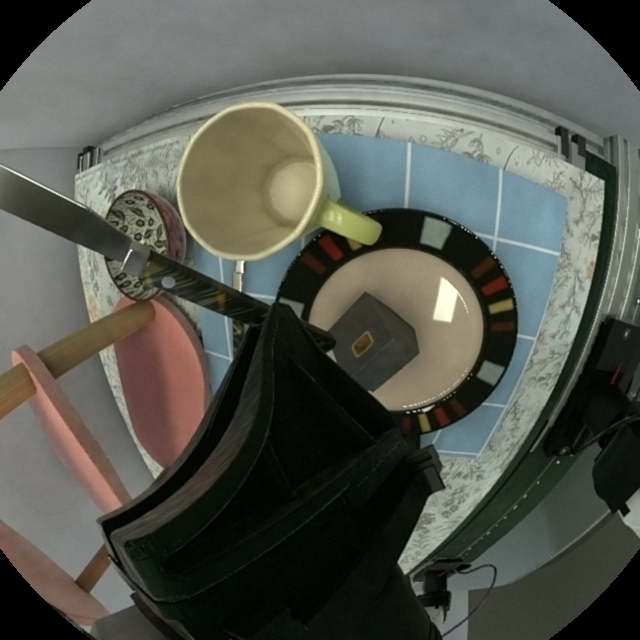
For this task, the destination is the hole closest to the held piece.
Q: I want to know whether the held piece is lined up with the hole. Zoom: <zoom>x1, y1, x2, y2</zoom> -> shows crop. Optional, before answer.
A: <zoom>320, 320, 420, 420</zoom>
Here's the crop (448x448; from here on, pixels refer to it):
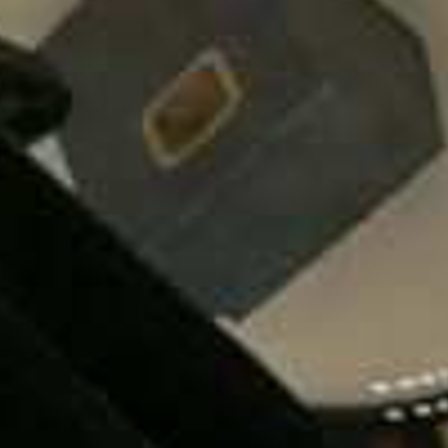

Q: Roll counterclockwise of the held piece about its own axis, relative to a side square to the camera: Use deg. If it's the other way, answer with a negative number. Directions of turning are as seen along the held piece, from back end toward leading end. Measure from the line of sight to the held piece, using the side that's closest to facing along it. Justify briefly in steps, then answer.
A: Across its leading end, its midline runs from (24, 131) to (72, 91)
Square to the camera, that would run from (35, 142) to (61, 80)
So it's rolled about 34° clockwise
Answer: -34

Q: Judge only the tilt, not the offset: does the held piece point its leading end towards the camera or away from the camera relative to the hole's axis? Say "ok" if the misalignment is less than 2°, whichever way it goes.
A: away

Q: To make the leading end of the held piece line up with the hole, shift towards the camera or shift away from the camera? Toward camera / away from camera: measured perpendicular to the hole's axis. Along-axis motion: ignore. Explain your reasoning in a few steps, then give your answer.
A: Leading end at (48, 111), hole at (189, 109)
Gap along the axis ≈ 28.0 mm
Pushed straight in, it lands at (180, 166)
Its miss has a component of 14.8 px towards the camera
Scale that way ≈ 4.48 px/mm
Offset = 14.8 / 4.48 = 3.3 mm
Answer: away

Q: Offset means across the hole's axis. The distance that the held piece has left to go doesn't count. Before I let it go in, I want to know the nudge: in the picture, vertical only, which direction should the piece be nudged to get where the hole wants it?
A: Up

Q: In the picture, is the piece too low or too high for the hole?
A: It's too low in the picture.

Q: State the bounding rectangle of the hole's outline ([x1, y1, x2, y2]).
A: [148, 56, 234, 163]

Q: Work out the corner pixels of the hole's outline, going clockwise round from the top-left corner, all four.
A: (148, 115), (209, 56), (234, 103), (169, 163)

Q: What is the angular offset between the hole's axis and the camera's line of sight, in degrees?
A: 46°

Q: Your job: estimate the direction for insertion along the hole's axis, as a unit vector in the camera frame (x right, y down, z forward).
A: [0.75, 0.36, 0.55]

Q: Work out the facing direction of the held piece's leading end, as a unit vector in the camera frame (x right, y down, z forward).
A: [0.62, 0.31, 0.72]
